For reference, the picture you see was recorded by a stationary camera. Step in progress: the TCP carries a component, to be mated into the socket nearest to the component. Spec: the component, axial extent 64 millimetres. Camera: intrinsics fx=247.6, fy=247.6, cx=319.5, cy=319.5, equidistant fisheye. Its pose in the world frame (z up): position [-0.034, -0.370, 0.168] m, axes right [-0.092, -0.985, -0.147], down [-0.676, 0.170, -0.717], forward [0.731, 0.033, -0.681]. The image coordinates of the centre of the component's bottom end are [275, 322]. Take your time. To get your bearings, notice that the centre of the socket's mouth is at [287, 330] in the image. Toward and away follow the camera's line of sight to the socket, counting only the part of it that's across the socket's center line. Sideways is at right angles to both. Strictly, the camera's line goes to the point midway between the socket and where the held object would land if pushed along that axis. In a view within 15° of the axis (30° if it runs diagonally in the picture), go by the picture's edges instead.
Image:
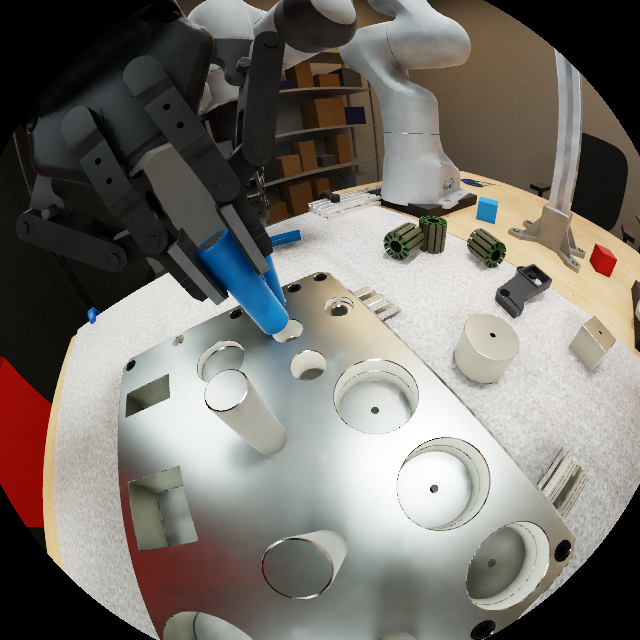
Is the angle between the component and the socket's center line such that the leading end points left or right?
Right
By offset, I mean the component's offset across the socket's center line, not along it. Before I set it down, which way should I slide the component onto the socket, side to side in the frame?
Right
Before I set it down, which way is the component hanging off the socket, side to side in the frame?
Left
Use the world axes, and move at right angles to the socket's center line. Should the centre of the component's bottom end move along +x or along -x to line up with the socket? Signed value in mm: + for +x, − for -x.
-4.6
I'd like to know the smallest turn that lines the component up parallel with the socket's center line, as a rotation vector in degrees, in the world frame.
[13, 5, 0]
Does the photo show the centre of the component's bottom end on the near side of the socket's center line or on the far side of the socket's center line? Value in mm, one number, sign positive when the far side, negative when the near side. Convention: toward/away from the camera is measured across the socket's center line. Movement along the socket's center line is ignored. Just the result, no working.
+6.0
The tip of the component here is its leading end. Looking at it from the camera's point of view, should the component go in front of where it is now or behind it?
front
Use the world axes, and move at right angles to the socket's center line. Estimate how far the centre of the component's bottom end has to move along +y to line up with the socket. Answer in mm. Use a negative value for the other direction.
-6.3
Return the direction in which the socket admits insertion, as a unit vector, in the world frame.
[0.00, 0.00, -1.00]
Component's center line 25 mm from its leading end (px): [254, 295]
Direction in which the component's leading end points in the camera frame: [0.36, 0.60, 0.72]
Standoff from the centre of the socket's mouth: 3.3 mm
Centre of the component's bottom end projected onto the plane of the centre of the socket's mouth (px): [277, 326]
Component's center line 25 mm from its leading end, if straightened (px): [263, 289]
